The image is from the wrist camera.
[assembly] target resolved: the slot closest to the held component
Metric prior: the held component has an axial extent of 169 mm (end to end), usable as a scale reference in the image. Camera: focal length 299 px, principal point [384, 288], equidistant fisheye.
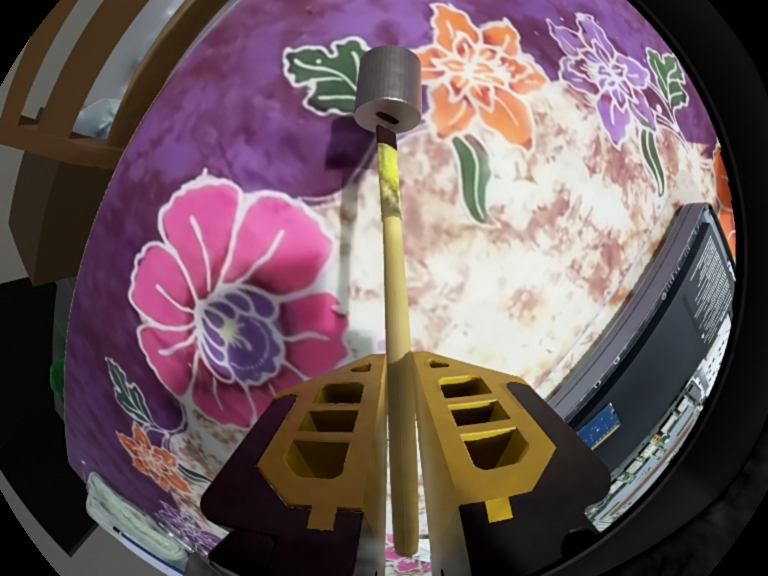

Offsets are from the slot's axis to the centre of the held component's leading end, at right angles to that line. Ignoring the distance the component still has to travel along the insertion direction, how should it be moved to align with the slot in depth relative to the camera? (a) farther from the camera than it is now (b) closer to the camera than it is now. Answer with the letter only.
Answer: b

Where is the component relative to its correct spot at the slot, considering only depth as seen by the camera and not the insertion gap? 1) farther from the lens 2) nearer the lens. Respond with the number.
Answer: 1

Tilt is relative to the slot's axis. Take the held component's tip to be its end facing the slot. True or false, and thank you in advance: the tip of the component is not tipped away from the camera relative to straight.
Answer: False

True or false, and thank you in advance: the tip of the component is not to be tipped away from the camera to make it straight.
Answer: True

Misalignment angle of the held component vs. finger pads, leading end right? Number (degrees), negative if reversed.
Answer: 0

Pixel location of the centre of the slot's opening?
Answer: [387, 118]

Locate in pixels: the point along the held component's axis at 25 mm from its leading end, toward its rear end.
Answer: [389, 180]

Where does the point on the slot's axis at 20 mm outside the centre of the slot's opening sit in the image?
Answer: [385, 162]

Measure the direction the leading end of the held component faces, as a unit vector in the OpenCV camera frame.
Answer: [-0.05, -0.99, 0.16]

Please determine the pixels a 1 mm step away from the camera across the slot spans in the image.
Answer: 1.3

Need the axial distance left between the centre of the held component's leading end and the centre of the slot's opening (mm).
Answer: 2

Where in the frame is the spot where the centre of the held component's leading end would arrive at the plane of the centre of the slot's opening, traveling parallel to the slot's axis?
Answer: [385, 125]
